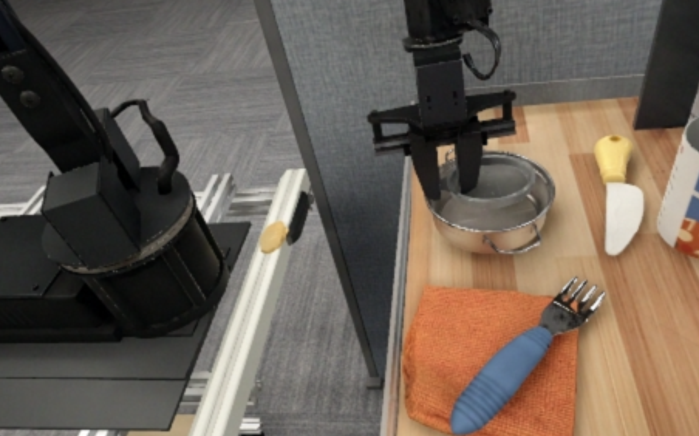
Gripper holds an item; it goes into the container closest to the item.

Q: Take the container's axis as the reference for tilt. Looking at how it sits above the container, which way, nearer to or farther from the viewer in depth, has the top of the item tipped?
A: Away from the viewer
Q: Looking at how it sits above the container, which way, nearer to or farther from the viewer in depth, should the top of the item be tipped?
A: Toward the viewer
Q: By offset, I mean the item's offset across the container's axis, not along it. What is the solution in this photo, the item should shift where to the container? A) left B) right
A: A
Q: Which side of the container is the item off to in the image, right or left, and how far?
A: Right, 1.9 mm
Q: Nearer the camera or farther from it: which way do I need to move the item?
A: Farther from it.
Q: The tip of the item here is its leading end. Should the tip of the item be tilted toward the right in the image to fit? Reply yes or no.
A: no
